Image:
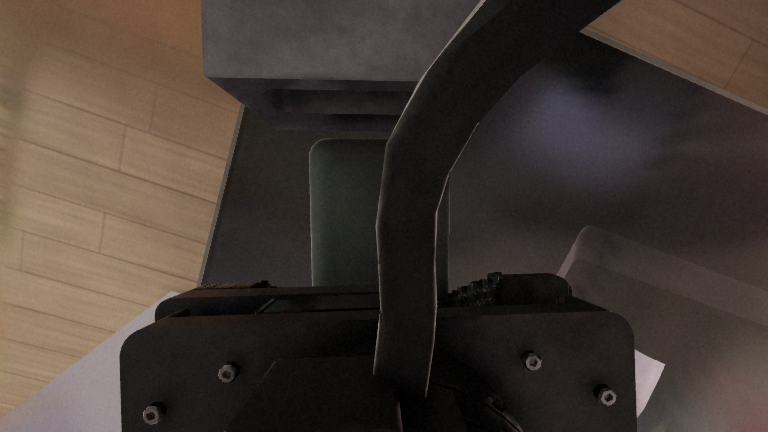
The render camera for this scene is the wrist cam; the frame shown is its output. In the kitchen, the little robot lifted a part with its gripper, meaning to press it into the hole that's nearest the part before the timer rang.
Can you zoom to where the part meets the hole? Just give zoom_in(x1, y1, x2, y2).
zoom_in(190, 0, 520, 330)
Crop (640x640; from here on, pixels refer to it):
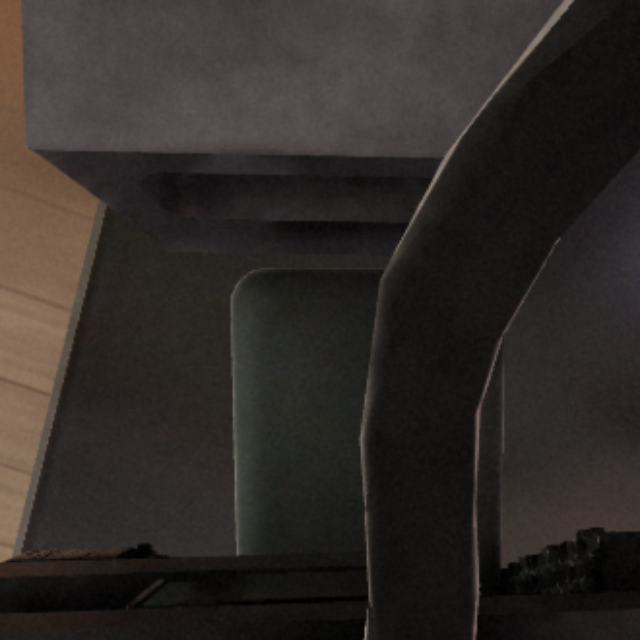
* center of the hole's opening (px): x=309, y=200
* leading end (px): x=368, y=272
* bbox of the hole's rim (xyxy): [122, 171, 479, 223]
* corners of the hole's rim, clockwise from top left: x=122, y=171, x=479, y=178, x=452, y=223, x=173, y=218
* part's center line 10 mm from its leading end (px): x=368, y=312
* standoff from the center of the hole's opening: 12.5 mm
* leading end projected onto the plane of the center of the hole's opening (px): x=368, y=221
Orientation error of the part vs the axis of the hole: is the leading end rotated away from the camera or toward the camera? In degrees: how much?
toward, 1 deg
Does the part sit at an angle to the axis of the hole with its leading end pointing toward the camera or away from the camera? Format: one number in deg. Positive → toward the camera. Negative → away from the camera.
1
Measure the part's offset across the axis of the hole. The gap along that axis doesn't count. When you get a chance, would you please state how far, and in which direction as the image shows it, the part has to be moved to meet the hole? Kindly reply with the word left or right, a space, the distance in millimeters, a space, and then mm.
left 14.0 mm
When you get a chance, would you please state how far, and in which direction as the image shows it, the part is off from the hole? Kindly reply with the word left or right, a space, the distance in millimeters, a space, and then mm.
right 14.0 mm
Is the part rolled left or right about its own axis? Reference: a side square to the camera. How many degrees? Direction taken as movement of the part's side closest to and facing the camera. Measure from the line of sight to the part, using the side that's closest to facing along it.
right, 1 deg
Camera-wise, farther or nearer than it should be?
Farther
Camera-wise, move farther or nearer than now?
Nearer
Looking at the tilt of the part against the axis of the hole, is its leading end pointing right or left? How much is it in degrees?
0 deg
